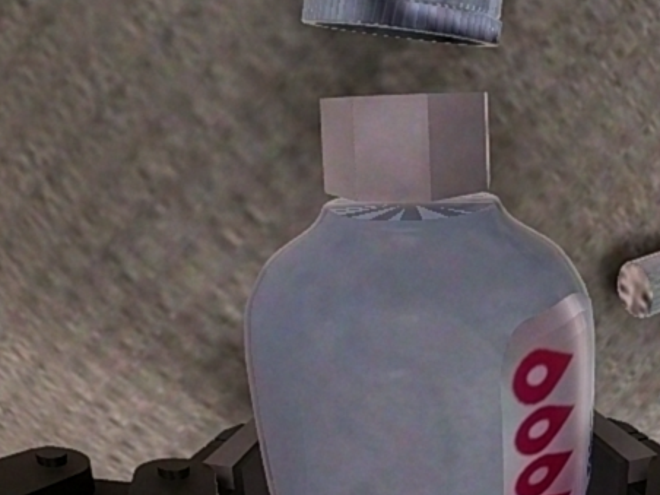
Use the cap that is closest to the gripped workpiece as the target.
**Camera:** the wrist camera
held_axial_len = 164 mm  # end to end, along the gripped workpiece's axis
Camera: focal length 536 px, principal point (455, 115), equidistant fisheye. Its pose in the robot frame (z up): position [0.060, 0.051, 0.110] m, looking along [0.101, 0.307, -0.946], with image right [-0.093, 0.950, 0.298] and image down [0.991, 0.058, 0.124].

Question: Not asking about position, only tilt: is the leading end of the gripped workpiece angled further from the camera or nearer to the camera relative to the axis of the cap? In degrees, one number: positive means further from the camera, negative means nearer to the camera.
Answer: +5
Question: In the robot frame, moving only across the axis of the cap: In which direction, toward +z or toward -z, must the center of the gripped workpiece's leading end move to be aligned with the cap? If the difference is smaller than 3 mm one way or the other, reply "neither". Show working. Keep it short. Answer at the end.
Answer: Move to the right ≈ -2.1 mm, along [0.04, 0.98, 0.21]
Move further from the camera ≈ 4.1 mm, along [0.00, 0.21, -0.98]
z: -2.1 × 0.21 + 4.1 × -0.98 = -4.5 mm
=> -z
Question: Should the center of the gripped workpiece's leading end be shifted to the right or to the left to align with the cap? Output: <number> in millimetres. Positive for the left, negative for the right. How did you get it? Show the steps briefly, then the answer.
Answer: Leading end at (406, 94), cap at (400, 33)
Gap along the axis ≈ 9.1 mm
Pushed straight in, it lands at (414, 33)
Its miss has a component of 14.2 px to the right
Scale that way ≈ 6.62 px/mm
Offset = 14.2 / 6.62 = 2.1 mm
=> +2.1
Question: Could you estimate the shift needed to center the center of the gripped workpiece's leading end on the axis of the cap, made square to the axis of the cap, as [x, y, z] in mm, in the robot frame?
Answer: [-0.1, -1.3, -4.5]
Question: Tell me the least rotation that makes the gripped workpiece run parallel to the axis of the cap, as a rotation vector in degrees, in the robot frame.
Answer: [0, 6, -8]
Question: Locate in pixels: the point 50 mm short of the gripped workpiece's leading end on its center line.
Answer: (420, 397)
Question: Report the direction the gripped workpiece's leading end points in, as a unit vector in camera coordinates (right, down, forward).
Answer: [-0.03, -1.00, -0.04]
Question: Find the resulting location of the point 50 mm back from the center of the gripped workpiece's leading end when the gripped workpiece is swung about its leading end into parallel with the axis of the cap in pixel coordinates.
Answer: (374, 383)
